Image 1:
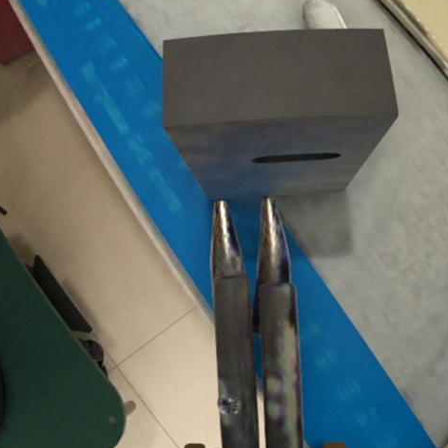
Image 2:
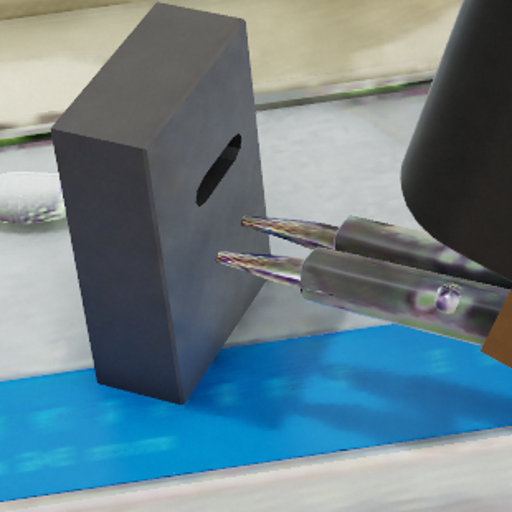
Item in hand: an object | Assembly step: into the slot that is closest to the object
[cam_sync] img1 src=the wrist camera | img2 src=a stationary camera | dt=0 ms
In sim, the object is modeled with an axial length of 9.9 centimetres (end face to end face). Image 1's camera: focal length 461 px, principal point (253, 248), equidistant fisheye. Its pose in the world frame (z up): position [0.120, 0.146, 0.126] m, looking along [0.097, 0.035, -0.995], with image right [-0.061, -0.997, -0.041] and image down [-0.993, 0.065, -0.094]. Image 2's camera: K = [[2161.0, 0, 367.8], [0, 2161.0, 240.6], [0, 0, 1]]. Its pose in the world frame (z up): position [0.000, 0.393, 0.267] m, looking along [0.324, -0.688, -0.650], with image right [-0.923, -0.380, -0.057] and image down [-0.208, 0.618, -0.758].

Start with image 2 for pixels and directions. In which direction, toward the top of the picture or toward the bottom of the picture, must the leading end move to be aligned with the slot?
up
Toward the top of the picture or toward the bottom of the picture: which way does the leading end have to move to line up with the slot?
up
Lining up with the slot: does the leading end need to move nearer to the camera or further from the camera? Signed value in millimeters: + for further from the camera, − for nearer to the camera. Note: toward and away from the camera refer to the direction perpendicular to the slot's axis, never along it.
+5
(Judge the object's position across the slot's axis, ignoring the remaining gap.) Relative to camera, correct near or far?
Far
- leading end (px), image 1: (244, 198)
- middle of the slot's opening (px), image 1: (296, 157)
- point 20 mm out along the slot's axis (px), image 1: (304, 256)
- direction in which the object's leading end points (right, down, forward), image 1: [-0.06, -0.99, 0.09]
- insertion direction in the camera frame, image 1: [-0.06, -0.99, 0.10]
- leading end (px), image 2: (230, 237)
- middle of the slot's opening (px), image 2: (219, 169)
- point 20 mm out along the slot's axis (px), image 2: (325, 193)
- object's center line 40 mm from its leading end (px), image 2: (451, 290)
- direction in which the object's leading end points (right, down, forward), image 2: [-0.92, -0.22, 0.32]
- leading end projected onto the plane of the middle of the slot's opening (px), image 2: (193, 229)
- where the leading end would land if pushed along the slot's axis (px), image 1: (242, 167)
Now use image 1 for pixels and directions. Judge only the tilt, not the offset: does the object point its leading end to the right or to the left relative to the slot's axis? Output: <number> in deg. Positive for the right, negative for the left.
0
